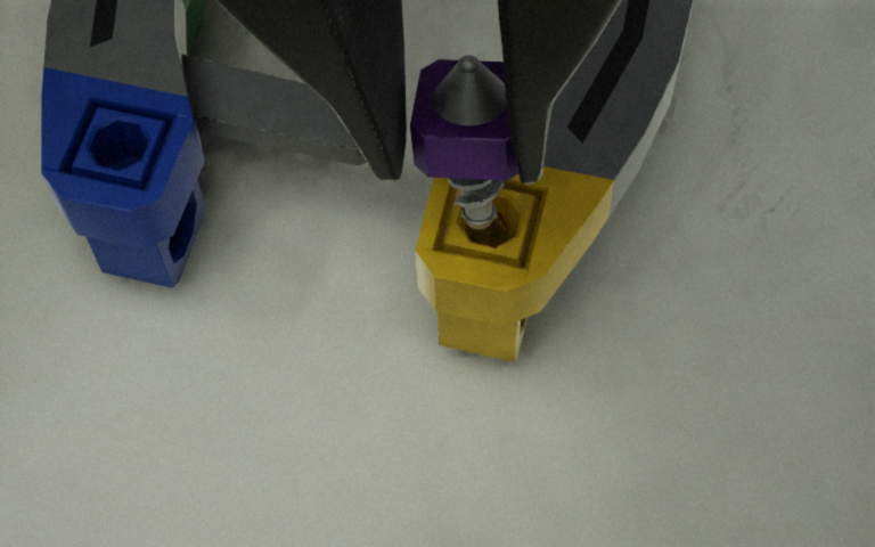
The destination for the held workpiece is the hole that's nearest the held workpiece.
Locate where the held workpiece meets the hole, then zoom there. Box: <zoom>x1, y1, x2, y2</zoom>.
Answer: <zoom>370, 110, 610, 350</zoom>
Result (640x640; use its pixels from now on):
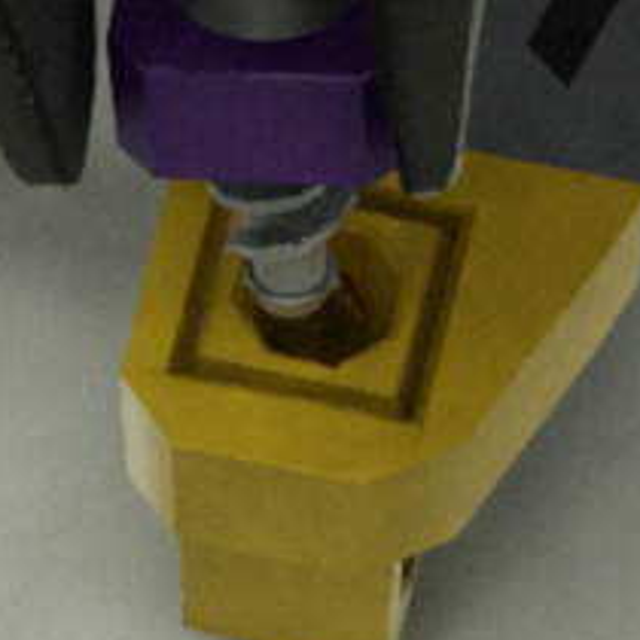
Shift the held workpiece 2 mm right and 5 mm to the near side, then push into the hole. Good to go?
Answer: Not yet. That move goes the wrong way. Swing the held workpiece's top 3° right and 11° to the near side, pivoting on its leading end. Move the held workpiece 2 mm right and 5 mm to the far side. Then slide it straight in.
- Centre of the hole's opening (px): [321, 289]
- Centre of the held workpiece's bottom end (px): [292, 294]
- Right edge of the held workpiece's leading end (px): [333, 293]
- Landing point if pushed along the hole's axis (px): [292, 342]
